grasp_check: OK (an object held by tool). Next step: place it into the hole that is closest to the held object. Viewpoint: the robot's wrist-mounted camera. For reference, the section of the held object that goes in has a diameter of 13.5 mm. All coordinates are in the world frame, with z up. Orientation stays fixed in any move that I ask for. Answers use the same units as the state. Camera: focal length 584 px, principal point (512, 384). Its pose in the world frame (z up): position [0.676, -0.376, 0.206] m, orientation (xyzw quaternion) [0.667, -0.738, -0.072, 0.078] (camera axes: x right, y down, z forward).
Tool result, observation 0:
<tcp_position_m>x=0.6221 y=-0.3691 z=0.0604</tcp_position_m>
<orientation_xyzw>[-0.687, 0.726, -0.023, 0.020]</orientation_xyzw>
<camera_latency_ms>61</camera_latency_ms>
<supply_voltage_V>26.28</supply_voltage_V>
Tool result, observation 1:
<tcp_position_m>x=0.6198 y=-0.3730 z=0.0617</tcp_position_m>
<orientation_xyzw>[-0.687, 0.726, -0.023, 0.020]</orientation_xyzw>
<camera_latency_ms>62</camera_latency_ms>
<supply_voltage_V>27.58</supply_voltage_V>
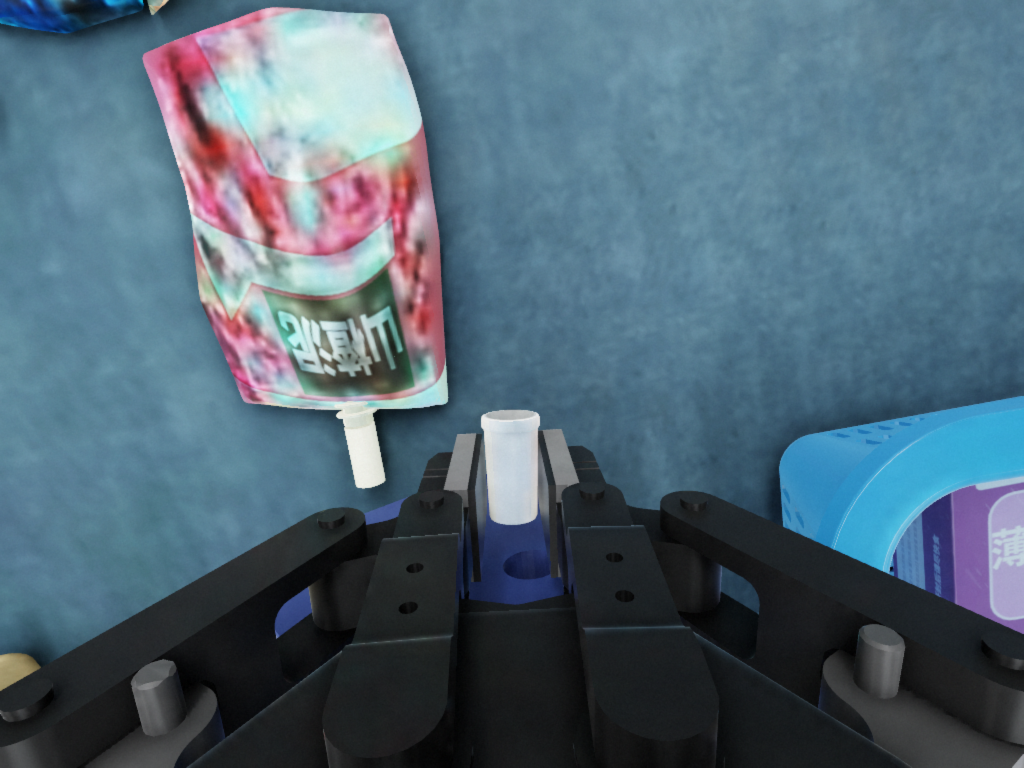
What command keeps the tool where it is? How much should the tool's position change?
x=0.0000 y=0.0000 z=0.0000
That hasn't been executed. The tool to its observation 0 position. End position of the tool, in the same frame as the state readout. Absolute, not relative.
x=0.6221 y=-0.3691 z=0.0604
